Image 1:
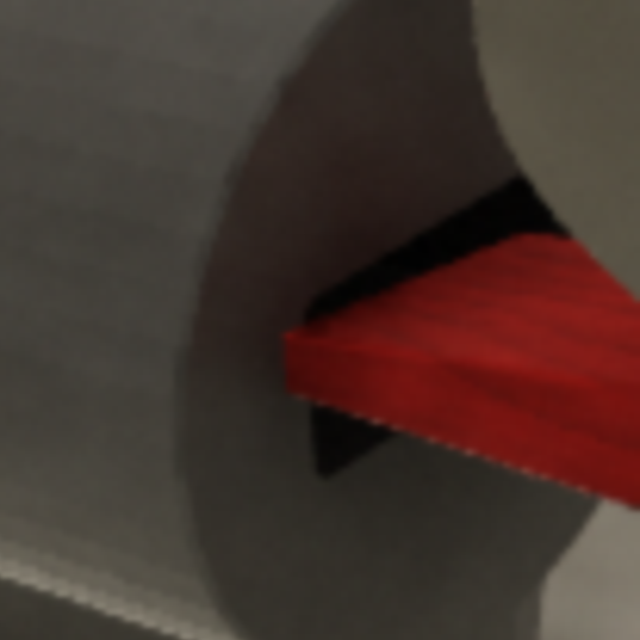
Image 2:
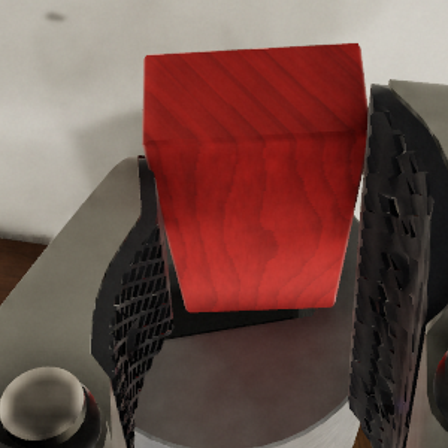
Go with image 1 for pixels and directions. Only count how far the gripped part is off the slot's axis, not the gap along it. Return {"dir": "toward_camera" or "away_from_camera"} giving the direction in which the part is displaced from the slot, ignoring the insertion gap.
{"dir": "toward_camera"}

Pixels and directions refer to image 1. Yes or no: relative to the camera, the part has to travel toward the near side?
No

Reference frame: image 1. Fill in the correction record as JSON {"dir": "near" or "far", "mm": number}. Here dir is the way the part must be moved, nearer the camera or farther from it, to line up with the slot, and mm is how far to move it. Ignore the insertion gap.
{"dir": "far", "mm": 7.1}

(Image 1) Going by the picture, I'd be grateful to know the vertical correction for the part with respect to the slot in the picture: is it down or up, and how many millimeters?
Up, 1.2 mm

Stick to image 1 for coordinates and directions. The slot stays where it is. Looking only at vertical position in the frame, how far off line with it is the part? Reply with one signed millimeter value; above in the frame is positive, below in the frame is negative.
-1.2 mm

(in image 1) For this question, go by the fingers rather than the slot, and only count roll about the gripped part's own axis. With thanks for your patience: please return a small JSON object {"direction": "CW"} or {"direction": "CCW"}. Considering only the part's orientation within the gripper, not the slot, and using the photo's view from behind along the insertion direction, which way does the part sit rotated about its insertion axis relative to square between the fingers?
{"direction": "CCW"}

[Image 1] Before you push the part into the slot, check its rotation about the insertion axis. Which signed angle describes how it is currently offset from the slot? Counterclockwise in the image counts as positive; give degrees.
-8°
